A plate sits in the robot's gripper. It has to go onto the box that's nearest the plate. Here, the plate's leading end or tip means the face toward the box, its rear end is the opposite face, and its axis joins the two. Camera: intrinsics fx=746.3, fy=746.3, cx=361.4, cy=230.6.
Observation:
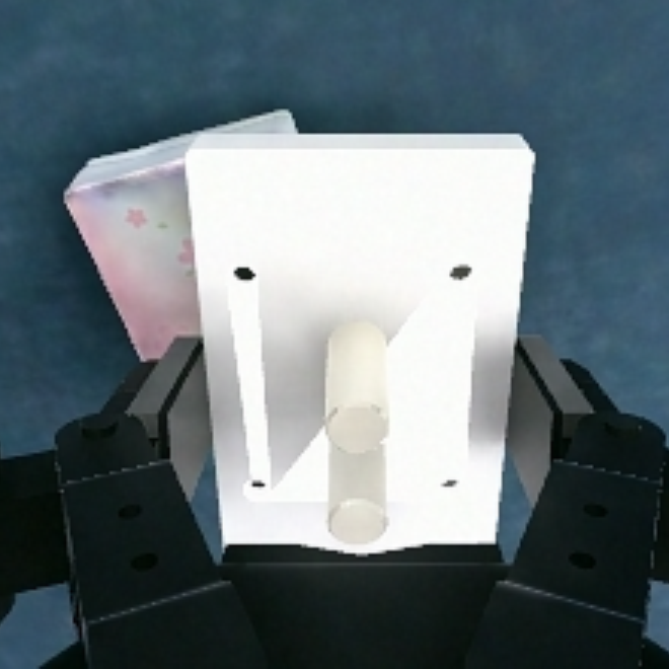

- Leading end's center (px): (359, 362)
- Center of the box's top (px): (228, 306)
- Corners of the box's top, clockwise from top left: (58, 195), (286, 132), (375, 402), (180, 448)
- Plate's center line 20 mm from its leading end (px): (359, 424)
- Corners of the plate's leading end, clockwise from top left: (195, 132), (523, 133), (484, 538), (232, 539)
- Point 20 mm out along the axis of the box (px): (215, 353)
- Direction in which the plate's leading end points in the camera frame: [-0.01, -0.41, 0.91]
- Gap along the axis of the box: 24.8 mm
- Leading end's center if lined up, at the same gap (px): (211, 366)
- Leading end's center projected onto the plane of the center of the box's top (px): (357, 302)
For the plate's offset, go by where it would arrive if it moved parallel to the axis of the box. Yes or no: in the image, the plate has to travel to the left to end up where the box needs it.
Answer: Yes
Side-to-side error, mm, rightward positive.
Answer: 30.1 mm
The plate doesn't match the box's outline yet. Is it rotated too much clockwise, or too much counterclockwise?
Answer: It's rotated too much clockwise.
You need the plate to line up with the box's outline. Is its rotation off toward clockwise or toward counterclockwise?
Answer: It's off toward clockwise.
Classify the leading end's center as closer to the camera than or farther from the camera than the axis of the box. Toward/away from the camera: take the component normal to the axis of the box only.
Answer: Closer
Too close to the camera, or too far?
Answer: Too close.
